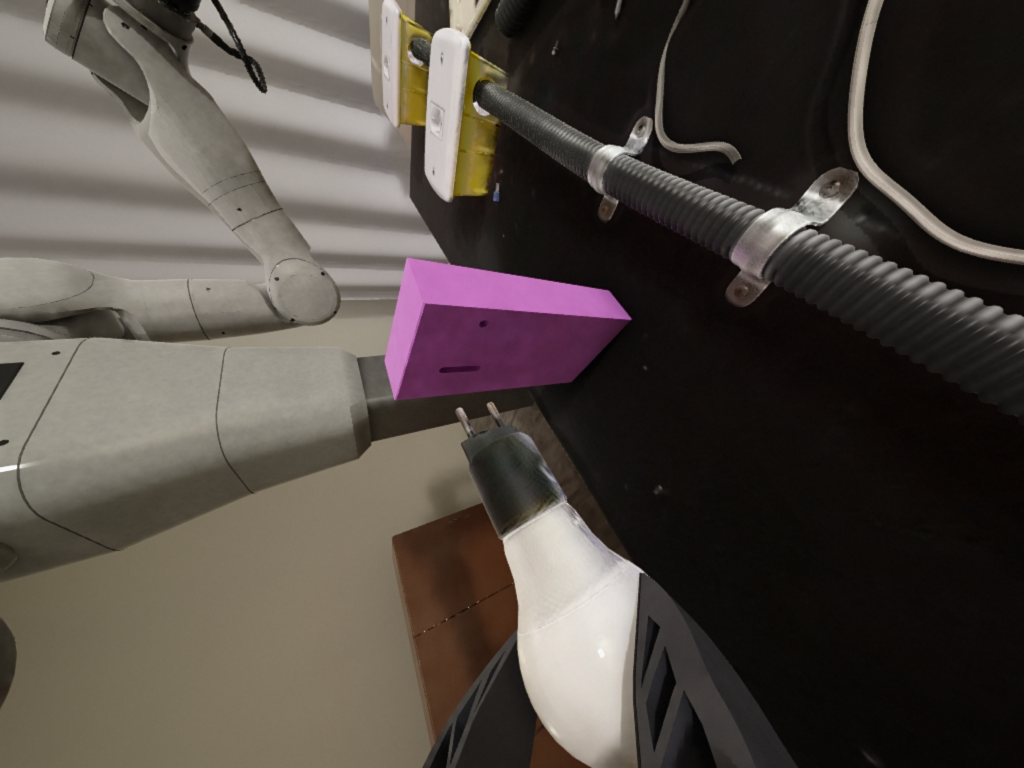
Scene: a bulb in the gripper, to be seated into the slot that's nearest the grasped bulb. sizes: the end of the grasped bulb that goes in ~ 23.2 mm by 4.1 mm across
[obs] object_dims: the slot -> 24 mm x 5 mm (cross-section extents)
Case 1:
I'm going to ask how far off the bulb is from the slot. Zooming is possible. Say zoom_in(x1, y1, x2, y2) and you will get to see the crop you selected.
zoom_in(320, 300, 630, 610)
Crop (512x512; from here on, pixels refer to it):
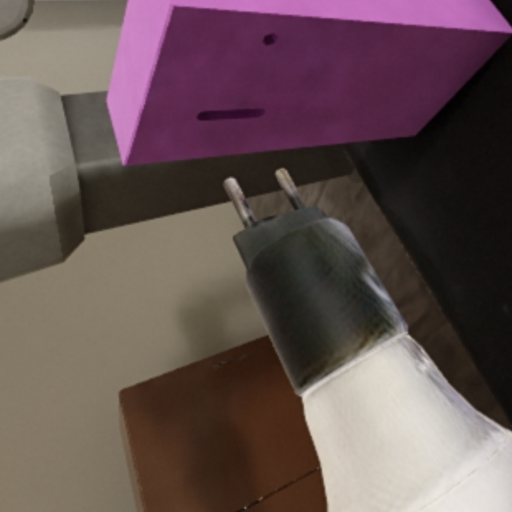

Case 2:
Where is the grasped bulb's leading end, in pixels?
[255, 175]

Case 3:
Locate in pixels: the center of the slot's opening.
[232, 114]

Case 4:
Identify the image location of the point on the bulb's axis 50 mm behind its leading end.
[330, 321]

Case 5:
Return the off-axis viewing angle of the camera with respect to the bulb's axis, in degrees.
63°

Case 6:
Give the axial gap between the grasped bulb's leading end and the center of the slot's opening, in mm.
19.8 mm

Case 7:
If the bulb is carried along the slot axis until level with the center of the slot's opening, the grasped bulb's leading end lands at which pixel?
[235, 125]

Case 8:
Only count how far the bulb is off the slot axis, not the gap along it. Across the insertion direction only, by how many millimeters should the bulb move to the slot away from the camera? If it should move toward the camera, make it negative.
-7.2 mm

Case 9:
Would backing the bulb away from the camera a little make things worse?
Yes

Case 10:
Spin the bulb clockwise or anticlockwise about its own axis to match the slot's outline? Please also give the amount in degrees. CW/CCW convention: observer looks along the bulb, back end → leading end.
anticlockwise, 2°

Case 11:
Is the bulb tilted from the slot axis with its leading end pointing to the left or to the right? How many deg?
left, 5°

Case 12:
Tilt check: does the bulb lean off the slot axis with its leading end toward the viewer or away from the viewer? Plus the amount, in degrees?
away, 1°

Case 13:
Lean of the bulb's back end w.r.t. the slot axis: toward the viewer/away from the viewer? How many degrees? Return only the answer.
toward, 1°

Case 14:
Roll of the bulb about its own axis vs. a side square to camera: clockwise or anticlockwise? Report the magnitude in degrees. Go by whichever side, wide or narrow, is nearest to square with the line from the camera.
clockwise, 35°
